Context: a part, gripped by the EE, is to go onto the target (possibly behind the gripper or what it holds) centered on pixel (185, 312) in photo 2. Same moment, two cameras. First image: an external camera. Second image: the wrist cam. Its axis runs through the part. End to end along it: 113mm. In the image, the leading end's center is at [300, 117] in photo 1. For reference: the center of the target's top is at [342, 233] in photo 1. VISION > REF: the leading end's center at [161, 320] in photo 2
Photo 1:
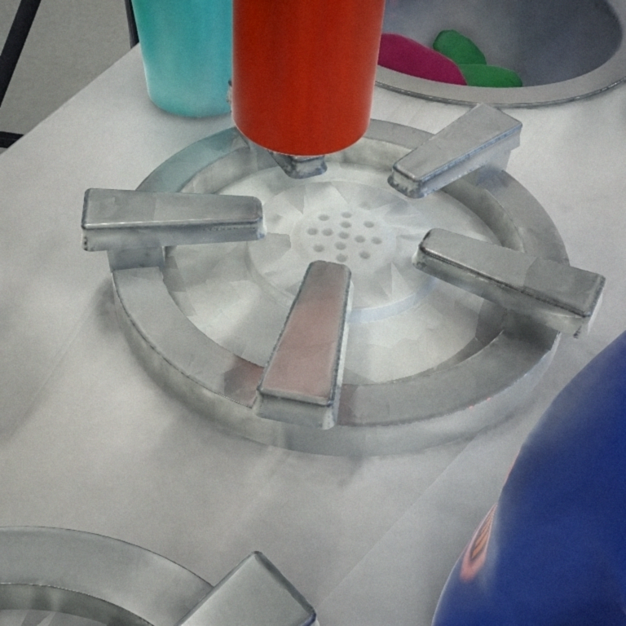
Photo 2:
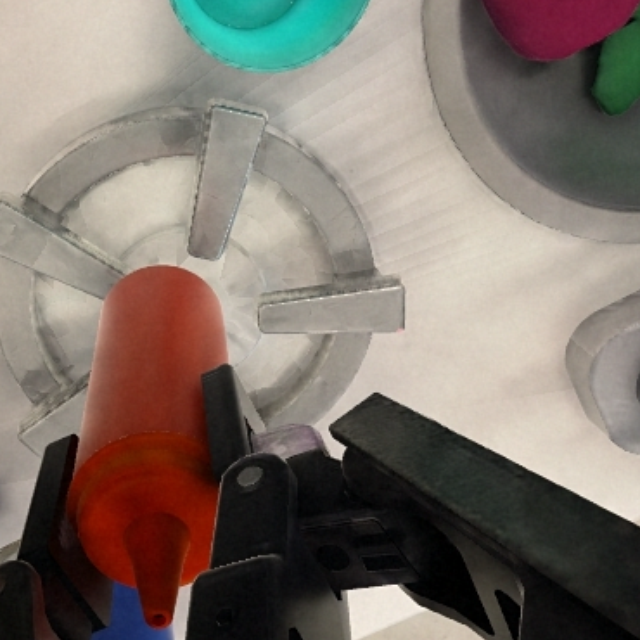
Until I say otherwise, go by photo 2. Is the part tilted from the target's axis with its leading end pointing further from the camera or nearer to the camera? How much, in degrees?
2° nearer

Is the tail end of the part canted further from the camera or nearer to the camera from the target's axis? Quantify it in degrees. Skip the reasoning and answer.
2° further

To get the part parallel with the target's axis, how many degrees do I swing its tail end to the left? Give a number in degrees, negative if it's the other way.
0

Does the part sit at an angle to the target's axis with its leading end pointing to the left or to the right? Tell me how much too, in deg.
0°

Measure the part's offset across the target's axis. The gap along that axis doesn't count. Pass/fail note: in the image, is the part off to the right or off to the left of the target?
Off to the left

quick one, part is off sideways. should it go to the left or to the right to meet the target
to the right

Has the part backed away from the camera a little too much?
No

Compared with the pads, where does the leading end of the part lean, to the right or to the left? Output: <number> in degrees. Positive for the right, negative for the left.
0
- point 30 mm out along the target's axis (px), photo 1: [351, 145]
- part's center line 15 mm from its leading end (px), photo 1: [304, 64]
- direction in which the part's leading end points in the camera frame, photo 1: [-0.07, 0.68, 0.73]
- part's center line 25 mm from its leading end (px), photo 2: [161, 361]
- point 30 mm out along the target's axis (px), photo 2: [187, 352]
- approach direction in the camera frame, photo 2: [-0.02, -0.39, 0.92]
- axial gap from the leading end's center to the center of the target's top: 34.2 mm
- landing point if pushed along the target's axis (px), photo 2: [162, 278]
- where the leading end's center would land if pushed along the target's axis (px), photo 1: [295, 220]

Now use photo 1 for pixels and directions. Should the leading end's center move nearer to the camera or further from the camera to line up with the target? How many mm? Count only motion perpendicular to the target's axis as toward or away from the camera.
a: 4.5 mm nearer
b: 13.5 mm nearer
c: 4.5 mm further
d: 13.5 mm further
a

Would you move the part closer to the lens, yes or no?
Yes
